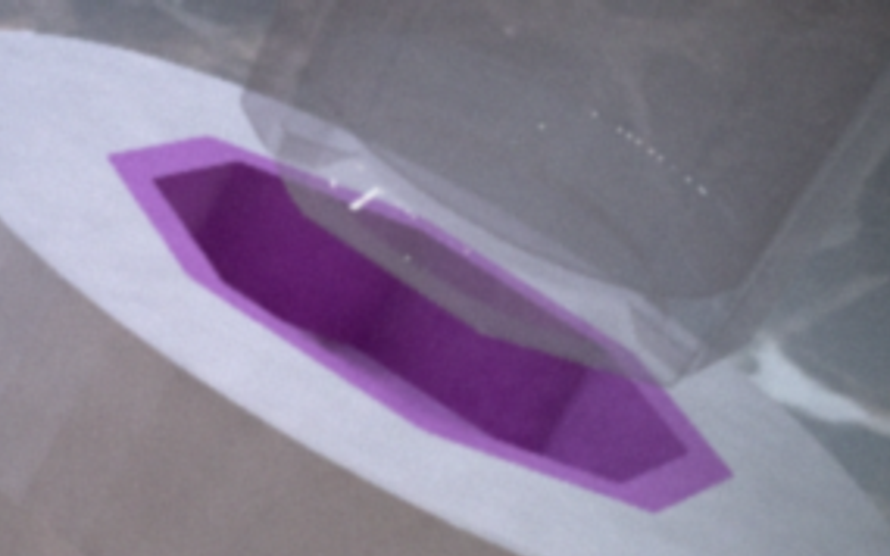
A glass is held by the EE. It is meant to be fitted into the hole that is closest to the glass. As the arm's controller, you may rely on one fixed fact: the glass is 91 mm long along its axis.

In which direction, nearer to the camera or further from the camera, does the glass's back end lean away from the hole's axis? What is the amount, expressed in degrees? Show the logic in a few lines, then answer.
Leading end at (490,230)
30 mm back along its center line: (608,15)
If it were straight, that would be at (613,11)
The difference has a component of 4.8 px nearer to the camera
At about 1.7 px/mm, that's 4.8 / 1.7 = 2.8 mm
Its back end leans asin(2.8 / 30) = 5° that way, so its leading end points further from the camera
Final answer: nearer, 5 deg
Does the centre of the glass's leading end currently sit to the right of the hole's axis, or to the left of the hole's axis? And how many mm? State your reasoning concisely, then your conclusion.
Leading end at (490,230), hole at (422,316)
Gap along the axis ≈ 12.4 mm
Pushed straight in, it lands at (440,318)
Its miss has a component of 16.5 px to the right
Scale that way ≈ 8.43 px/mm
Offset = 16.5 / 8.43 = 2.0 mm
Final answer: right, 2.0 mm
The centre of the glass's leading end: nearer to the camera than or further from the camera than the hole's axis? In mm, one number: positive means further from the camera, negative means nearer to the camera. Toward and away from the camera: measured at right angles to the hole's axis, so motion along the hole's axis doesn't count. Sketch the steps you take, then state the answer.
Leading end at (490,230), hole at (422,316)
Gap along the axis ≈ 12.4 mm
Pushed straight in, it lands at (440,318)
Its miss has a component of 7.3 px further from the camera
Scale that way ≈ 2.22 px/mm
Offset = 7.3 / 2.22 = 3.3 mm
Final answer: 3.3
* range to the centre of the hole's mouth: 60.9 cm
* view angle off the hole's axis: 75 deg
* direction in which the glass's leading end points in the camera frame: [-0.43, 0.81, 0.40]
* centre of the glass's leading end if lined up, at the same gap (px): (472,228)
